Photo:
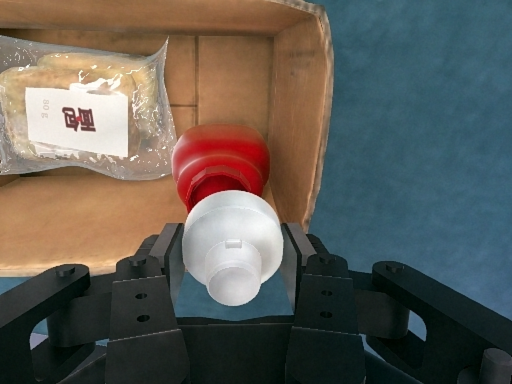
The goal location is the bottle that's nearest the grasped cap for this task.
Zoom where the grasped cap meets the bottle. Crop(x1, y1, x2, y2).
crop(100, 130, 330, 360)
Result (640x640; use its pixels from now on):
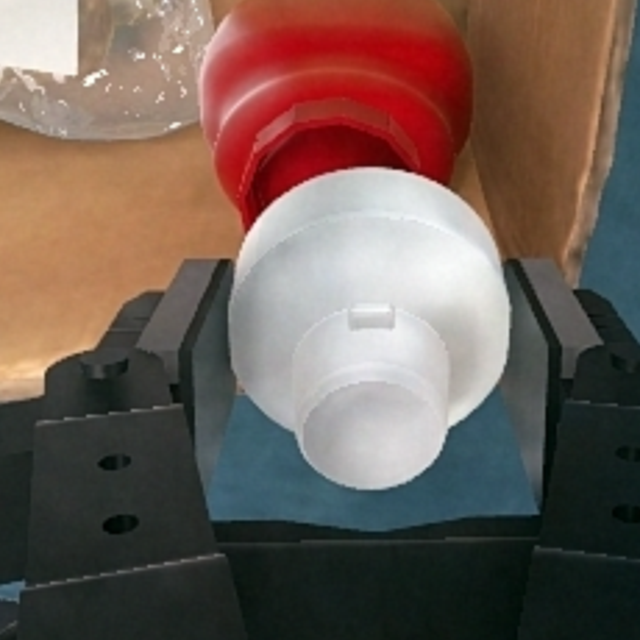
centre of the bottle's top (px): (333, 207)
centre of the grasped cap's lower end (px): (369, 284)
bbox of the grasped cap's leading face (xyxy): [235, 165, 500, 390]
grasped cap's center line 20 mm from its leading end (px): (370, 362)
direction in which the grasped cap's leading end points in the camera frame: [-0.06, -0.45, 0.89]
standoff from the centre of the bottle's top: 34.7 mm
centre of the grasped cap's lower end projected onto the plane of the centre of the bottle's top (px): (366, 204)
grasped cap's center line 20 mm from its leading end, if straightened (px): (372, 347)
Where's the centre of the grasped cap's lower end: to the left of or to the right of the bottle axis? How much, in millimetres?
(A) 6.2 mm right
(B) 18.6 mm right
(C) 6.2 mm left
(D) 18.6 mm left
A
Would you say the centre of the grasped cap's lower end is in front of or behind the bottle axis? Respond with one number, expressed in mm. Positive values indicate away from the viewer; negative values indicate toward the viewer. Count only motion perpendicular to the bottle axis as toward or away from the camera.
-0.6
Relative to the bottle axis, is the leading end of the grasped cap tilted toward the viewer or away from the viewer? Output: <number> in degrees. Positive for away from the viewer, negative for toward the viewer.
-7
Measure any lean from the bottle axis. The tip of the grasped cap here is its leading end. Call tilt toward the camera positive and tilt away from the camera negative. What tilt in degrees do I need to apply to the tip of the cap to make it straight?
-7°
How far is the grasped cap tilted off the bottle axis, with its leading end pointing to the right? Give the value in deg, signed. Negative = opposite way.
0
